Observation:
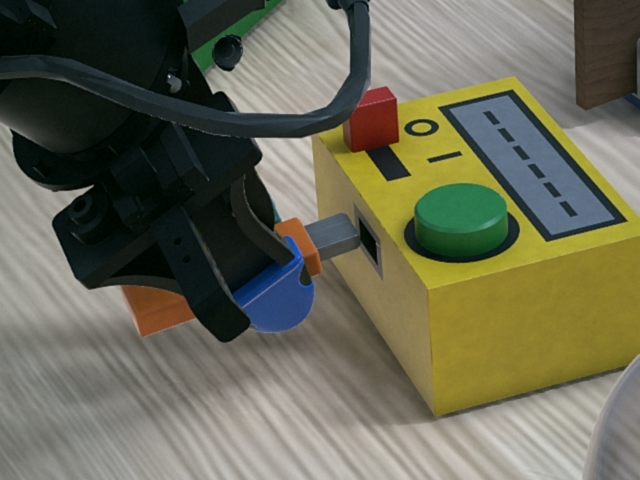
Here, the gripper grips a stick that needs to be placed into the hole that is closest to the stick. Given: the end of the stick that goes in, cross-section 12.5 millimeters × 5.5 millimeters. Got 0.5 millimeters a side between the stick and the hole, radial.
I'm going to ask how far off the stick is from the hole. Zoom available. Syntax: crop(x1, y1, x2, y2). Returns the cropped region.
crop(260, 160, 410, 310)
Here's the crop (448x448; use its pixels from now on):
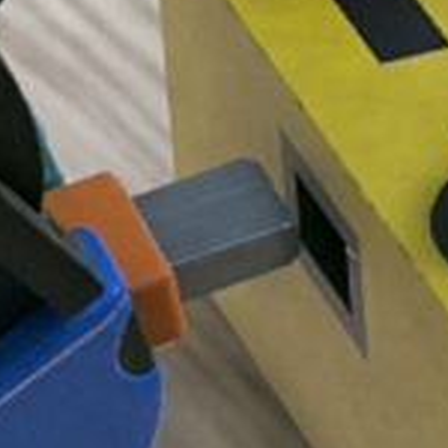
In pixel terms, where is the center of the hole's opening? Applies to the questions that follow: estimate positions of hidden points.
(323, 242)
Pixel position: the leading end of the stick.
(280, 205)
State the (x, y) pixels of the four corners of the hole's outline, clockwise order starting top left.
(296, 175), (345, 245), (350, 310), (301, 239)
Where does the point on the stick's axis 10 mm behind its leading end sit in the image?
(188, 238)
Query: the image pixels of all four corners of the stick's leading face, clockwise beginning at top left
(255, 150), (297, 220), (305, 261), (263, 191)
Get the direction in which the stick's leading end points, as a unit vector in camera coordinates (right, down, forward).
[0.93, -0.33, 0.16]
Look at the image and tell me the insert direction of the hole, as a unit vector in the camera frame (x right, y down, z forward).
[0.94, -0.23, 0.24]
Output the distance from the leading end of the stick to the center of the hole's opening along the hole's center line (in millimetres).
3.6
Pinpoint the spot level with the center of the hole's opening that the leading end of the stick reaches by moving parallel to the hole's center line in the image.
(313, 197)
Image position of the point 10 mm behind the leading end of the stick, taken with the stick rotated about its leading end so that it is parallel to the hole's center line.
(187, 229)
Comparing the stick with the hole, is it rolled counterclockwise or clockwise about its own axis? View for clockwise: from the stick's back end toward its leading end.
Clockwise
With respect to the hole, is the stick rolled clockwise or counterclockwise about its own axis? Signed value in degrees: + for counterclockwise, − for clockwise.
-6
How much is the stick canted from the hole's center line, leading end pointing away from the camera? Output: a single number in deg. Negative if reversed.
-5
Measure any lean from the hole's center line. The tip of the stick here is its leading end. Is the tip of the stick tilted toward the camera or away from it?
toward
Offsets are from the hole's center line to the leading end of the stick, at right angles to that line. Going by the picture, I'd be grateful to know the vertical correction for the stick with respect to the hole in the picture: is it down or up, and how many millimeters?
Down, 4.6 mm
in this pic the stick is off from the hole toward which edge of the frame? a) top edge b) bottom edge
a
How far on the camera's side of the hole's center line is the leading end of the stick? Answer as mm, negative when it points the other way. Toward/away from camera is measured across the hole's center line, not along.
0.6
